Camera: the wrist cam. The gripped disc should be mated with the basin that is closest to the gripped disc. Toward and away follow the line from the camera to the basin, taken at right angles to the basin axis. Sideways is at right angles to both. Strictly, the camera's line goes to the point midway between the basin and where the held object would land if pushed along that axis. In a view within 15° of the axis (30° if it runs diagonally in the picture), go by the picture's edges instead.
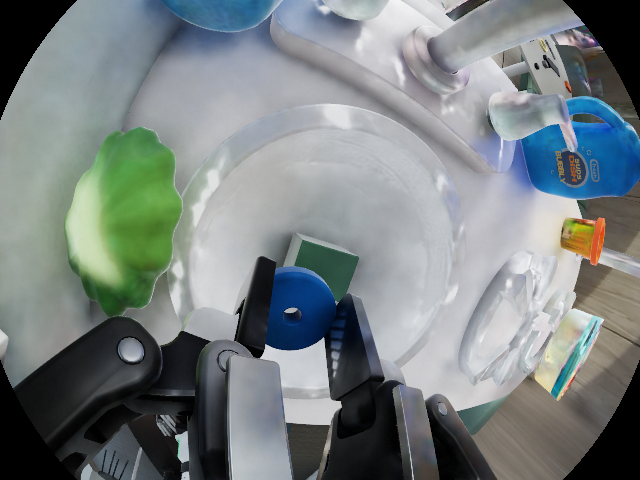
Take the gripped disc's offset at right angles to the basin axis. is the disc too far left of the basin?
yes
